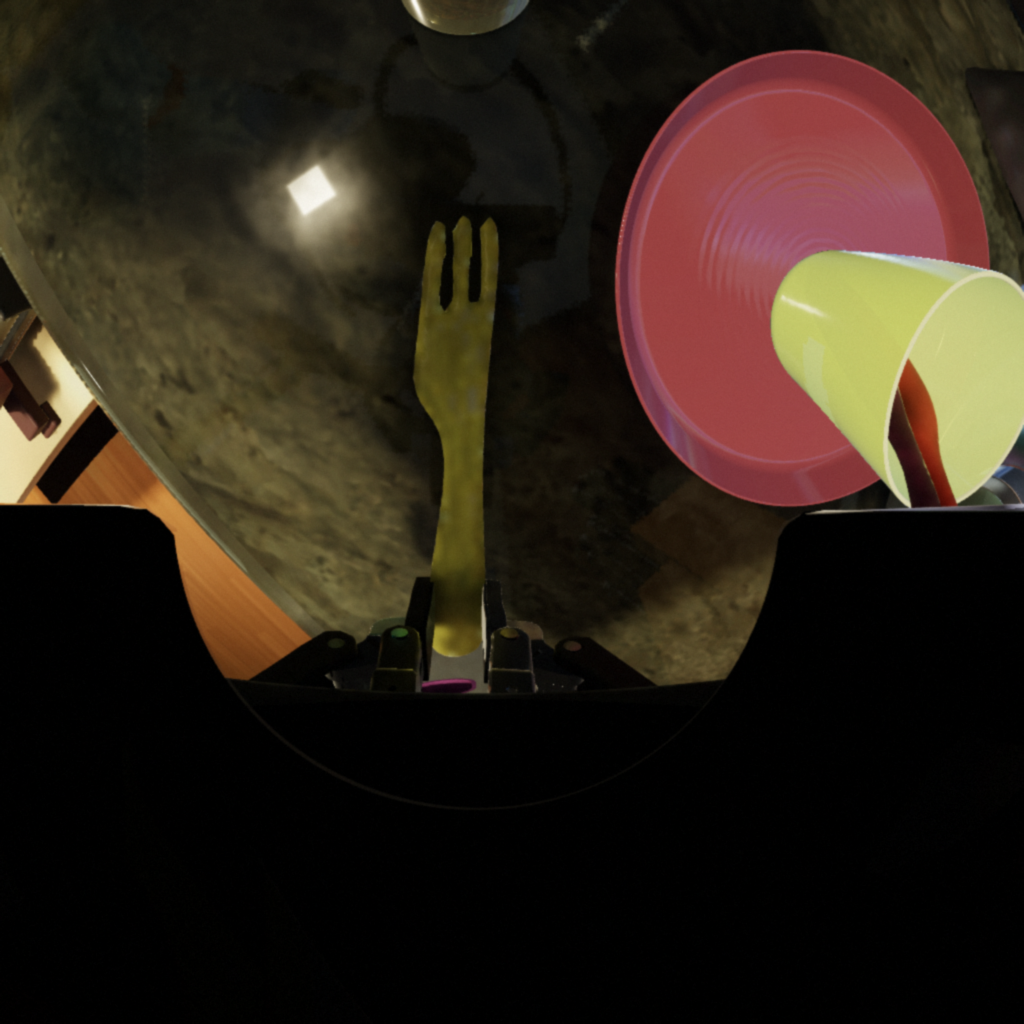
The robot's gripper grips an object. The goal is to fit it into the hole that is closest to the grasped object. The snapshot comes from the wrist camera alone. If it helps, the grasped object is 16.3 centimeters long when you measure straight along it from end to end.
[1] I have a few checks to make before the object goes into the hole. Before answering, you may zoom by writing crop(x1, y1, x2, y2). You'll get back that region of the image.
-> crop(310, 500, 600, 790)
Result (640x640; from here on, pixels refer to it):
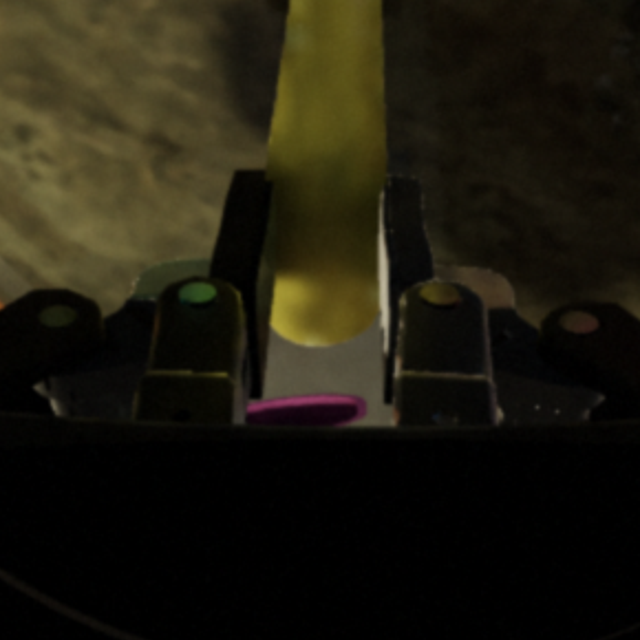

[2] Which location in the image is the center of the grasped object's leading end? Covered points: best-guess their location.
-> [322, 343]

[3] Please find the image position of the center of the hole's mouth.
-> [292, 415]

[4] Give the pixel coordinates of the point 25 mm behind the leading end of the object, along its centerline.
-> [320, 243]

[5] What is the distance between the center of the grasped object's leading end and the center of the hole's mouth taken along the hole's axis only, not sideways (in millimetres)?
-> 29

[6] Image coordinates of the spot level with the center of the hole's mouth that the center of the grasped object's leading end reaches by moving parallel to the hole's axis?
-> [340, 430]

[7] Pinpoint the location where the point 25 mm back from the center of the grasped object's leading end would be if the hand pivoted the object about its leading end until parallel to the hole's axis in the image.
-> [305, 252]

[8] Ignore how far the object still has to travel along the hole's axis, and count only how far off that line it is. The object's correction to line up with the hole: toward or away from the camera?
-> Away

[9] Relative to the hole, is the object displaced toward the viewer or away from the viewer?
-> Toward the viewer

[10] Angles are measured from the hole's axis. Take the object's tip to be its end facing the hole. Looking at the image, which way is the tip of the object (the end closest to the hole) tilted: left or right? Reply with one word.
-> left

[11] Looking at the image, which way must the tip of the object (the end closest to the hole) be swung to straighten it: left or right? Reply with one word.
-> right

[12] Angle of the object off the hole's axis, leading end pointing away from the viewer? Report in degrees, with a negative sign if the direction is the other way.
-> -4
